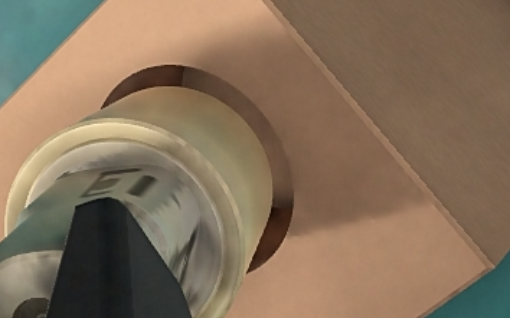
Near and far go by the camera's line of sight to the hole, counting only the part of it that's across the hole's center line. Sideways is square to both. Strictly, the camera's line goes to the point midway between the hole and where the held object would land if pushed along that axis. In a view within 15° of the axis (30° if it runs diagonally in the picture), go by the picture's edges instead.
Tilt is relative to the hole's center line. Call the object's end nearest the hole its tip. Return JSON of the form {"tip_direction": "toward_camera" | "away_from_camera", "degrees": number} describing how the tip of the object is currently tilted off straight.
{"tip_direction": "away_from_camera", "degrees": 16}

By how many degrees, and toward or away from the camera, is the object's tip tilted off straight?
16 degrees, away from the camera.

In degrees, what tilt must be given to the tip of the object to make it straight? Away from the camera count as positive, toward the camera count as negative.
-16°

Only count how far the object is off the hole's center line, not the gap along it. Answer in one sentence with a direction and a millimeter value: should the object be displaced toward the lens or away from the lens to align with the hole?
It should be displaced 2 mm away from the lens.

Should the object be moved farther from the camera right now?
Yes
